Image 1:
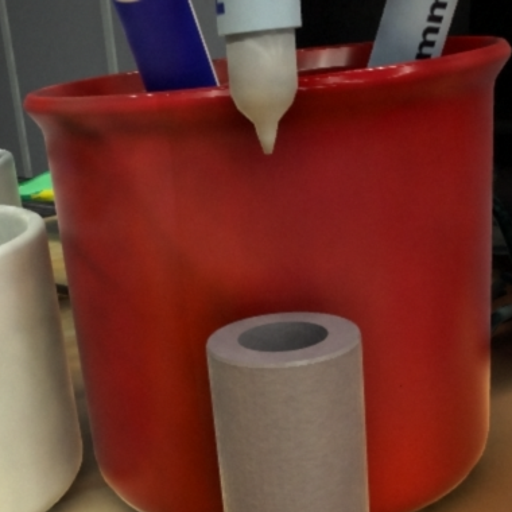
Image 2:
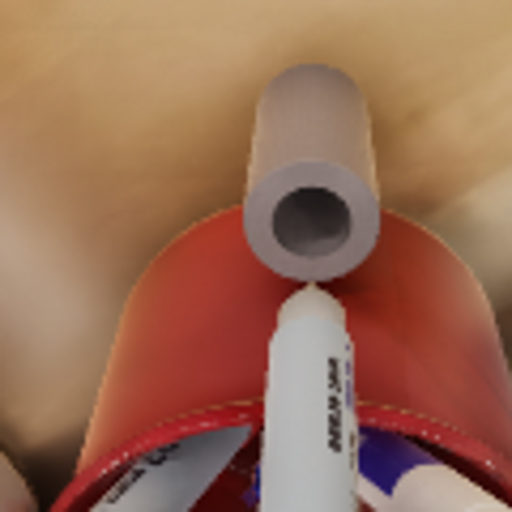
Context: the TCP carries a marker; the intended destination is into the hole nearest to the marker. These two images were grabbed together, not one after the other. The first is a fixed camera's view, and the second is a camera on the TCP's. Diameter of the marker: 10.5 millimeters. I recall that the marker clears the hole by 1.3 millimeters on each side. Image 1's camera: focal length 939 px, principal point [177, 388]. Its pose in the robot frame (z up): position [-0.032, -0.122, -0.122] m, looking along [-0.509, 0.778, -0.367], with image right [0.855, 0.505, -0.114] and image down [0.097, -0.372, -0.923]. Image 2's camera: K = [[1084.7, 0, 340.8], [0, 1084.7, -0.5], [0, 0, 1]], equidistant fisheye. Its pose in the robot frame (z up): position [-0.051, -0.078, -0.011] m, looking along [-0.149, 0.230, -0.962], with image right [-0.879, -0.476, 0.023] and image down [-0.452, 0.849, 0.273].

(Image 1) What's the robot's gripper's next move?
Swing the marker's tail end 2° towards the camera, pivoting on its leading end. Shift the marker 4.1 mm away from the camera. Then guide it straight in.
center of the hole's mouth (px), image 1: [282, 336]
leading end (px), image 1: [268, 153]
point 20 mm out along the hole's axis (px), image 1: [271, 198]
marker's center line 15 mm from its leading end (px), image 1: [259, 31]
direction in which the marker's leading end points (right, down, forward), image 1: [0.11, 0.94, 0.33]
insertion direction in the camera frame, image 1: [0.11, 0.92, 0.37]
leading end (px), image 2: [312, 285]
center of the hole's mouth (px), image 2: [311, 223]
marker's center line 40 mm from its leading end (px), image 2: [309, 484]
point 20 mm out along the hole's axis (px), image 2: [311, 286]
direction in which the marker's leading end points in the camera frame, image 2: [-0.02, -0.31, 0.95]
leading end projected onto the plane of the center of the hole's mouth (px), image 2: [312, 200]
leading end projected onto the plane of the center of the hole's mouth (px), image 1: [283, 345]
